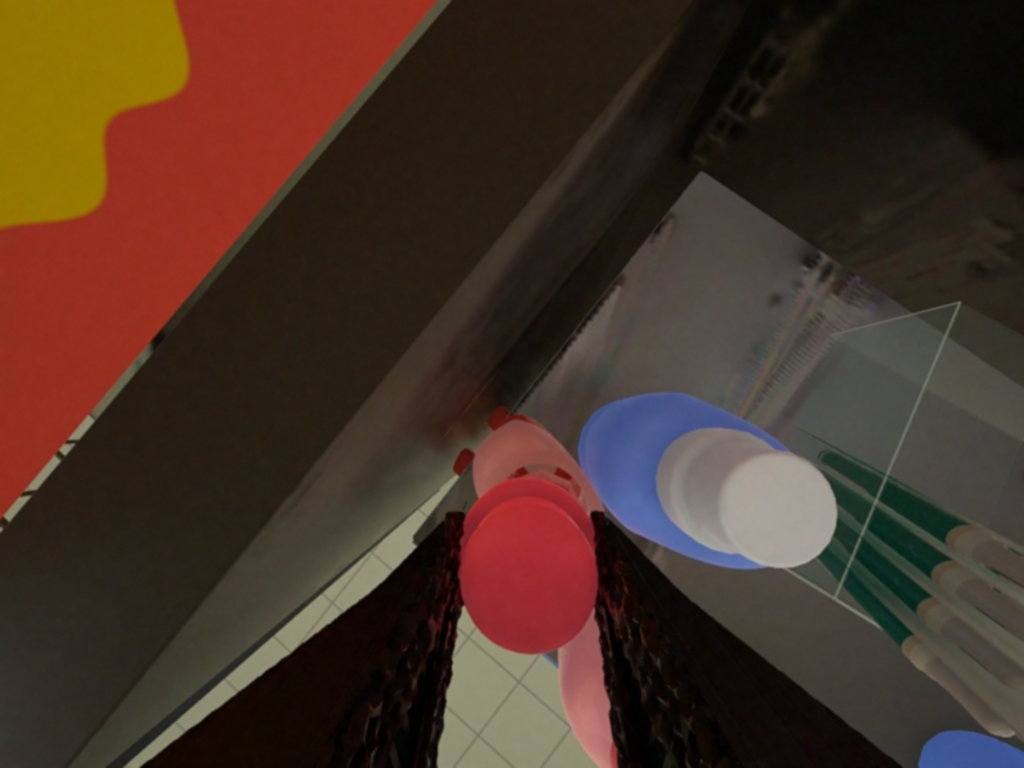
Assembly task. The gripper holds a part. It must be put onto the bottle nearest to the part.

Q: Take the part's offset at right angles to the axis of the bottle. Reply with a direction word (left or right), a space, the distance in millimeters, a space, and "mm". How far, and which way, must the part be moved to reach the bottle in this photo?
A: right 4.6 mm

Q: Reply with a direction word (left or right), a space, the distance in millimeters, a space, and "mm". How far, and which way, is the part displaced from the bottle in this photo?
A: left 4.6 mm

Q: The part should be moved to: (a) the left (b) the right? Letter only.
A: b

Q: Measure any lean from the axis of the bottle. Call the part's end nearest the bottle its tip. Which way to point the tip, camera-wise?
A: Toward the camera.

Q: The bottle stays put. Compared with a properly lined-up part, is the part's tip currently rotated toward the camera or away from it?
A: The tip is rotated 7° away from the camera.

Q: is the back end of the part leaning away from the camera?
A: no
